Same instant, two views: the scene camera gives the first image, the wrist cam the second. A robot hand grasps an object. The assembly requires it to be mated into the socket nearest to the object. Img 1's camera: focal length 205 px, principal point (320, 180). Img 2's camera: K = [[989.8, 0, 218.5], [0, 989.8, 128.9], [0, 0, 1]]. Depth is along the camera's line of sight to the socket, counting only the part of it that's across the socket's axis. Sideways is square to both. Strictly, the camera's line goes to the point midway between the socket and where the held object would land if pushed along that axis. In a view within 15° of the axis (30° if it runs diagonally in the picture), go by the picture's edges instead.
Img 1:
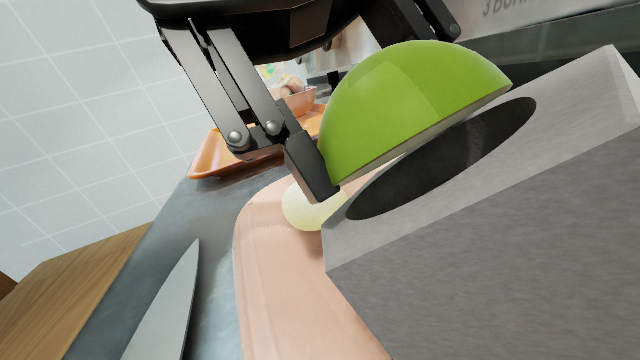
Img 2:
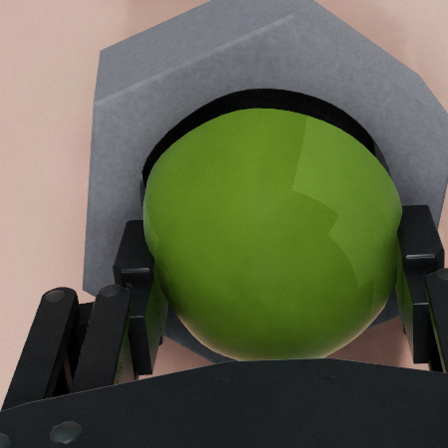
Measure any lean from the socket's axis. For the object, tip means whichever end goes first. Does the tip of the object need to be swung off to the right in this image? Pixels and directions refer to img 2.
No.

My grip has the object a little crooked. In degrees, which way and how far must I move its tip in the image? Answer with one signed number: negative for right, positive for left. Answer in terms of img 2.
11°

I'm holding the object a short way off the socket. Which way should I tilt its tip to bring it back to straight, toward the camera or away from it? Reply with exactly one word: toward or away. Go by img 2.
away

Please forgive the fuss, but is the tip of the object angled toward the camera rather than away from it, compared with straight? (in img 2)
Yes
